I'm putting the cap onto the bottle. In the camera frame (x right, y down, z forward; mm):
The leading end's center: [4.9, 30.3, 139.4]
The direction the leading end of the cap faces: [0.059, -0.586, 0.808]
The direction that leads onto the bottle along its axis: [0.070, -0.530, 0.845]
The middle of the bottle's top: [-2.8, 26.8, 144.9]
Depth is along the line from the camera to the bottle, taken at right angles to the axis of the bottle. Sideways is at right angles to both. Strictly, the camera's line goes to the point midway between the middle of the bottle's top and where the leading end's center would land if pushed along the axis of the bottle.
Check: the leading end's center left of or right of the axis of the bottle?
right
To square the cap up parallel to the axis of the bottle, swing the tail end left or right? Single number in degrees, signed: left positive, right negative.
1
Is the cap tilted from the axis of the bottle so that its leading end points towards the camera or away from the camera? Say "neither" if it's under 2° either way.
towards
